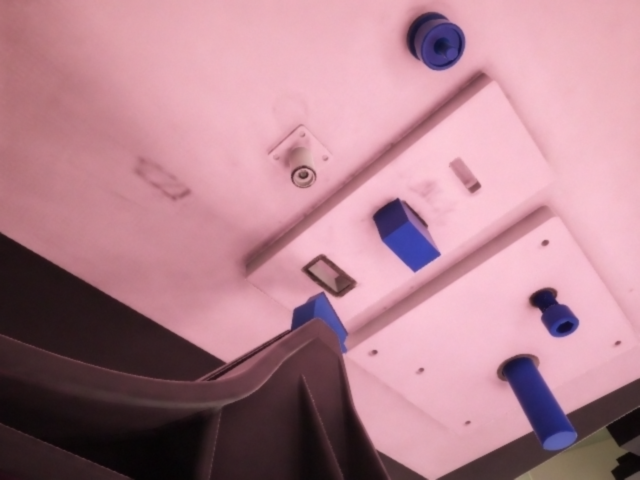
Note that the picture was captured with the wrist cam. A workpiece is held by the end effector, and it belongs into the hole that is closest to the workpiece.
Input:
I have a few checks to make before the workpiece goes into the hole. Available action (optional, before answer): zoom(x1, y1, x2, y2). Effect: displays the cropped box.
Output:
zoom(220, 230, 370, 380)
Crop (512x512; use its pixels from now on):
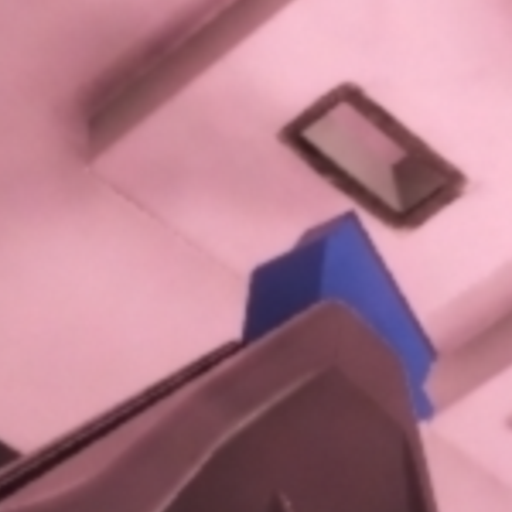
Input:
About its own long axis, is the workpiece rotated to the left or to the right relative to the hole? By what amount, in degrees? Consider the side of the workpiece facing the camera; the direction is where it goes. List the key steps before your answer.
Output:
Across its leading end, its midline runs from (328,220) to (412,364)
Matched to the hole, that would run from (318,225) to (423,358)
So it's rolled about 9° to the right
=> right, 9 degrees
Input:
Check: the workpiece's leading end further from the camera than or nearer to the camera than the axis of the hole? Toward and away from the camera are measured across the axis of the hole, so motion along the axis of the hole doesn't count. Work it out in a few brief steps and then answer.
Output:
Leading end at (371,292), hole at (374,161)
Gap along the axis ≈ 23.2 mm
Pushed straight in, it lands at (348,154)
Its miss has a component of 11.5 px nearer to the camera
Scale that way ≈ 6.34 px/mm
Offset = 11.5 / 6.34 = 1.8 mm
=> nearer
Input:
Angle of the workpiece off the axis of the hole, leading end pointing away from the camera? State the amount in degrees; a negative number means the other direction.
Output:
+22
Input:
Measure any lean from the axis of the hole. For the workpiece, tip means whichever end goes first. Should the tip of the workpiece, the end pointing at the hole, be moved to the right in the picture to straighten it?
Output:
No
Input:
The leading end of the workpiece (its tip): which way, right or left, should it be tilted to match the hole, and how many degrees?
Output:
Left, 18°
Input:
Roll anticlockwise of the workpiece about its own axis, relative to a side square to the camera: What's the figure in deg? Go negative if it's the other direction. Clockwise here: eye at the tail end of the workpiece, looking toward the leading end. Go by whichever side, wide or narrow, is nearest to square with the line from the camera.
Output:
-33
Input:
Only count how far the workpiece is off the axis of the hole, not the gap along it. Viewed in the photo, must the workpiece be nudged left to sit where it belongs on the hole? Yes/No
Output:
No
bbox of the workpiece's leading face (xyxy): [303, 208, 438, 374]
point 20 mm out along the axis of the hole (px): (395,278)
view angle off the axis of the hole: 41 degrees
